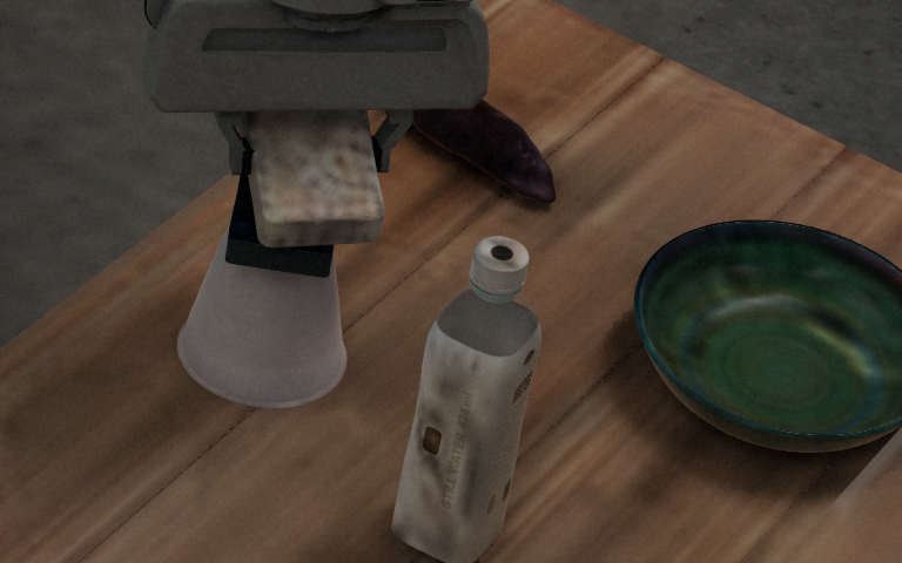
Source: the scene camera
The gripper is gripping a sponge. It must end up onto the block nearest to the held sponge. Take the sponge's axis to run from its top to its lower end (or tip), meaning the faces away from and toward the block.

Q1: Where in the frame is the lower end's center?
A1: [306, 168]
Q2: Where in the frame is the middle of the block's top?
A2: [289, 171]
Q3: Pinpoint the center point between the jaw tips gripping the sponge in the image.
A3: [308, 171]
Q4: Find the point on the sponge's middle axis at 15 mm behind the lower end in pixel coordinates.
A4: [310, 152]
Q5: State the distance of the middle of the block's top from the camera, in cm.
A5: 203.3 cm
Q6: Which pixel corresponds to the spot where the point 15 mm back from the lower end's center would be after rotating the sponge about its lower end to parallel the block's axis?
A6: [309, 148]
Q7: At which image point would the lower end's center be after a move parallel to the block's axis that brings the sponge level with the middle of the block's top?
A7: [303, 188]
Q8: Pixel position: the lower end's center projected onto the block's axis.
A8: [292, 150]
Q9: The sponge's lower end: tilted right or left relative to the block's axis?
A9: left
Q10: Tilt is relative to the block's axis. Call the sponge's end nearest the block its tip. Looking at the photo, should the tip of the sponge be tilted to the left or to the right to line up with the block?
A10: To the right.
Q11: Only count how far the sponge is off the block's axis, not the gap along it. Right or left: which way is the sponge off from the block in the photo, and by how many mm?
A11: Right, 10.0 mm
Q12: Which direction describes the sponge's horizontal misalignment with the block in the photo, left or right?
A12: Right
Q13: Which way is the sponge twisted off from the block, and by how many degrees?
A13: Counterclockwise, 14.5°
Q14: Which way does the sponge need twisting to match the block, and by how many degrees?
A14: Clockwise, 14.5°
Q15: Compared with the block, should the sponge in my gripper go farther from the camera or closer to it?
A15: It should go farther from the camera.
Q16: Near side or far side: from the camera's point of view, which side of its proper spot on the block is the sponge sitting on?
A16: Near side
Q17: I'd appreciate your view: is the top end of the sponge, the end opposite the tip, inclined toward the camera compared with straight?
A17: Yes
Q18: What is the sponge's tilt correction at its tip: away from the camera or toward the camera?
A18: The tip needs 13.8° toward the camera.
